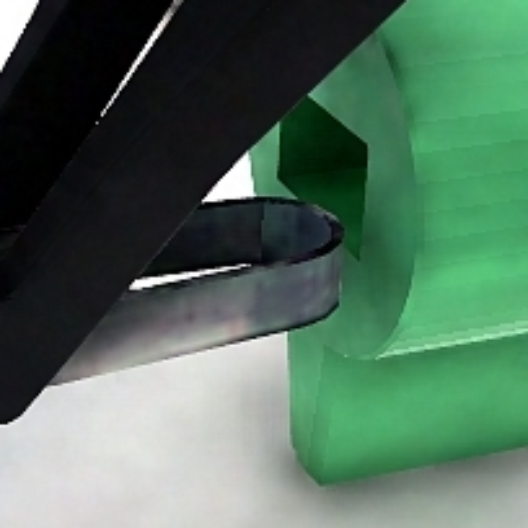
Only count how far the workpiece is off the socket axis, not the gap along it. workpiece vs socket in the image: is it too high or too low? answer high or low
low
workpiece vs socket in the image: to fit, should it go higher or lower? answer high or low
high
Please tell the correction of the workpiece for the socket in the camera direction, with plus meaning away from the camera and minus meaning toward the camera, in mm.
+6.1 mm
